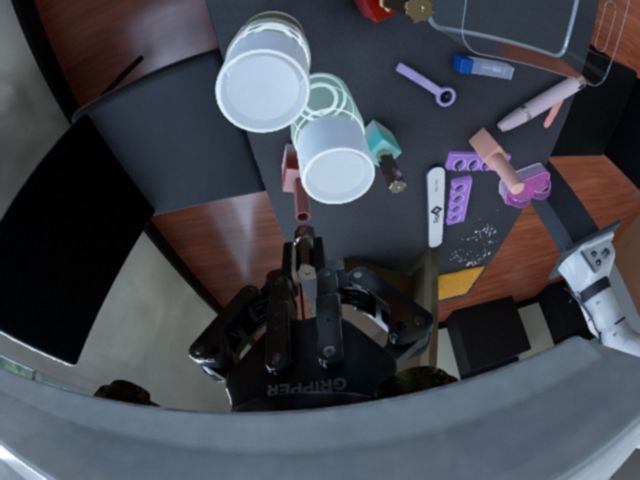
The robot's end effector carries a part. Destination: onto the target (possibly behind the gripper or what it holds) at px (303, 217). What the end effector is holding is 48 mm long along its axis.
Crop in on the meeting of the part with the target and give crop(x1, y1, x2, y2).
crop(250, 190, 350, 290)
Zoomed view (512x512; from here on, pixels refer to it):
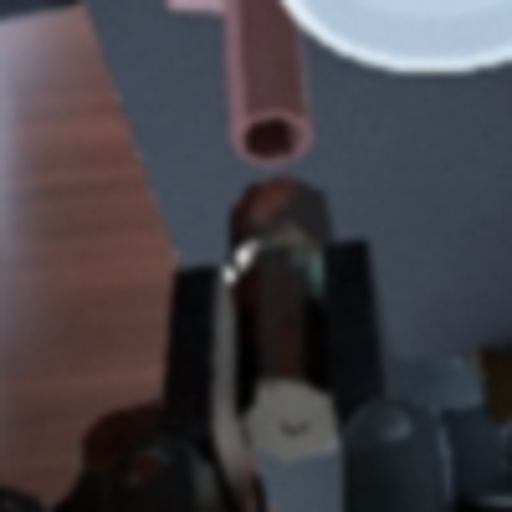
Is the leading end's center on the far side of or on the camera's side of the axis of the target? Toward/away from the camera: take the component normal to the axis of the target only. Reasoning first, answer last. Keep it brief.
Leading end at (281, 218), target at (272, 138)
Gap along the axis ≈ 9.9 mm
Pushed straight on, it lands at (277, 172)
Its miss has a component of 33.3 px away from the camera
Scale that way ≈ 3.98 px/mm
Offset = 33.3 / 3.98 = 8.4 mm
Answer: Far side
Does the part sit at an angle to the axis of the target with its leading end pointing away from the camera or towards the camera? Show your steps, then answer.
If it were straight, the part would be seen about 51° from end-on
It's seen about 36° from end-on
Its tail end leans 51 - 36 = 15° towards the camera, so its leading end points away from the camera
Answer: Away
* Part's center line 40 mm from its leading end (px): (292, 386)
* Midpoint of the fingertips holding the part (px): (285, 306)
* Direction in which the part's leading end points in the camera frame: [-0.08, -0.61, 0.79]
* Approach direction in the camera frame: [-0.10, -0.80, 0.60]
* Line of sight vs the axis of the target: 48°
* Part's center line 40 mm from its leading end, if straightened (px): (301, 431)
